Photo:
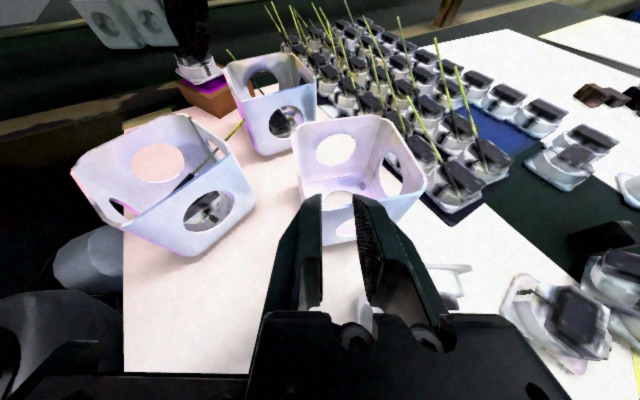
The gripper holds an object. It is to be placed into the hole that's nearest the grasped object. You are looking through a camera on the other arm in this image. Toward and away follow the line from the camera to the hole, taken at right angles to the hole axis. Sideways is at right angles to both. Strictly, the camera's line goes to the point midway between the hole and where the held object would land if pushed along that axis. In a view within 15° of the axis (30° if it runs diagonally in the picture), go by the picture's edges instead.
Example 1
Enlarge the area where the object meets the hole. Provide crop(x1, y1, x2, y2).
crop(140, 0, 270, 130)
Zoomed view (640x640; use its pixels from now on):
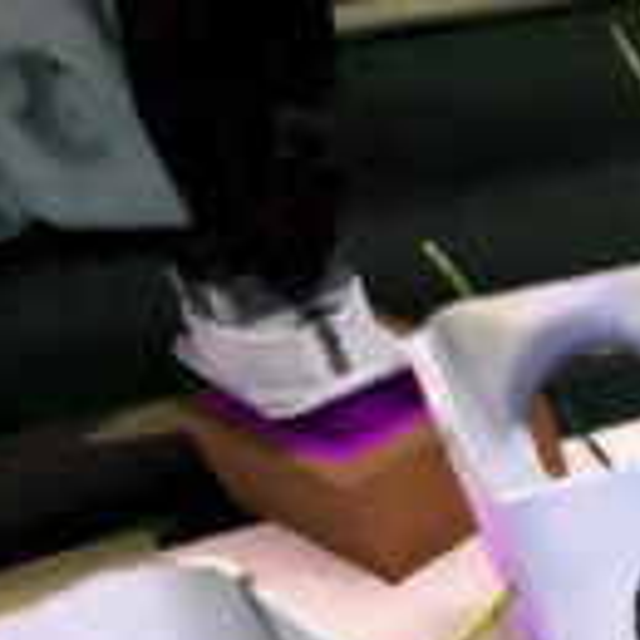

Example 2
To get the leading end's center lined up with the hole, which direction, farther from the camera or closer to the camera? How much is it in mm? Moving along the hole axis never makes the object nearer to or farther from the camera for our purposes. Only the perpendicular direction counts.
Can't tell exactly from this view: probably between 5.0 mm closer and 8.0 mm farther. A closer look or another angle would help.

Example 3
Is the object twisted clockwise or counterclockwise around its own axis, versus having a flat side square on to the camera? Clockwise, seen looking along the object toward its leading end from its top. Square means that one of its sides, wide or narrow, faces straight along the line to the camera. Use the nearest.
counterclockwise

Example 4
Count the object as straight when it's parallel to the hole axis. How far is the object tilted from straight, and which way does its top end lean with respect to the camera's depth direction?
3.4 degrees, top end toward the camera

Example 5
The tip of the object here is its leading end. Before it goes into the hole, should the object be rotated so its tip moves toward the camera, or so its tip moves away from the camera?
It should be rotated so its tip moves toward the camera.

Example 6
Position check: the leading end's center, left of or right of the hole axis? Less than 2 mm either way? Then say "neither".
left

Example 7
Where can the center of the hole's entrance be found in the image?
(348, 388)

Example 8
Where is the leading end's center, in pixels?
(300, 359)

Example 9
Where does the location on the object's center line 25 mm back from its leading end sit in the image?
(254, 256)

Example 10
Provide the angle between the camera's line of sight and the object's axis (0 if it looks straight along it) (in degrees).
65.5

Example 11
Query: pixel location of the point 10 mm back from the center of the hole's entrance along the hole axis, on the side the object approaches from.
(331, 351)

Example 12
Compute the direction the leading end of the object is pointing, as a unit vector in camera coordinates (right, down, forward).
[-0.07, 0.50, 0.87]

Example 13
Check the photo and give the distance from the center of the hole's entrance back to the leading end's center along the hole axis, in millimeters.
9.9

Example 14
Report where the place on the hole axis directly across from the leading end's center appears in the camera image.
(331, 351)

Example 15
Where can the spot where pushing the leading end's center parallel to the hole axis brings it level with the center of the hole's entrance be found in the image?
(318, 396)

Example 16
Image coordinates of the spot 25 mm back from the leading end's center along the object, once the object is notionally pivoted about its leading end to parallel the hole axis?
(249, 254)
